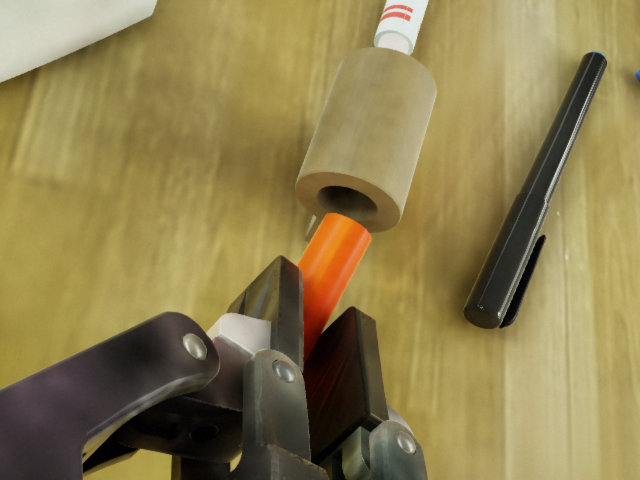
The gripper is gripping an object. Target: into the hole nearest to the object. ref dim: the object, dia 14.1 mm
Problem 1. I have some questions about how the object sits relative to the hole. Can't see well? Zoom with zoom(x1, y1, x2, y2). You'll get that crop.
zoom(210, 100, 440, 330)
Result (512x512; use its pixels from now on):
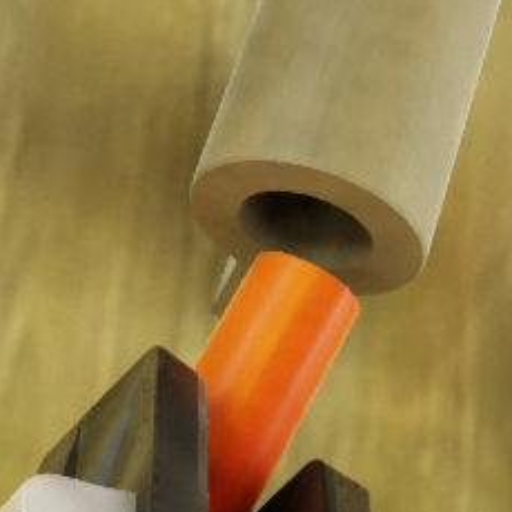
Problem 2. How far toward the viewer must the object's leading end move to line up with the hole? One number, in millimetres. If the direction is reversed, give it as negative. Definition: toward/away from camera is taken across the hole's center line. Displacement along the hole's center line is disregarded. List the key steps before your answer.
Leading end at x=308, y=283, hole at x=305, y=231
Gap along the axis ≈ 5.1 mm
Pushed straight in, it lands at x=319, y=247
Its miss has a component of 10.8 px away from the viewer
Scale that way ≈ 4.0 px/mm
Offset = 10.8 / 4.0 = 2.7 mm
So: 2.7
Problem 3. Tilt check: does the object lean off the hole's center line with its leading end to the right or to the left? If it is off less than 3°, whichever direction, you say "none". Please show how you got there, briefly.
Leading end at x=308, y=283
20 mm back along its center line: x=230, y=425
If it were straight, that would be at x=260, y=430
The difference has a component of 31.1 px to the left
At about 8.65 px/mm, that's 31.1 / 8.65 = 3.6 mm
Its tail end leans asin(3.6 / 20) = 10° that way, so its leading end points to the right
So: Right
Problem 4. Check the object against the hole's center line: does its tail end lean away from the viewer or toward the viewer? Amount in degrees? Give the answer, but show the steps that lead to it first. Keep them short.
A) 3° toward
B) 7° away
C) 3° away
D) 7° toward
If it were straight, the object would be seen about 63° from end-on
It's seen about 70° from end-on
Its tail end leans 70 - 63 = 7° away from the viewer, so its leading end points toward the viewer
So: B
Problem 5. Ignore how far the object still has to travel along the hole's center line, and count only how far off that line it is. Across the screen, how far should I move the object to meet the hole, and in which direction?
2.3 mm to the left
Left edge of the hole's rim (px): x=237, y=209
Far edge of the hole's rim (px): x=295, y=263
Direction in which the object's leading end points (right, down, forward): [0.47, -0.83, 0.30]
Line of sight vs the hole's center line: 61°
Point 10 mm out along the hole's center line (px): x=281, y=302
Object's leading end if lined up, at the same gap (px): x=293, y=267
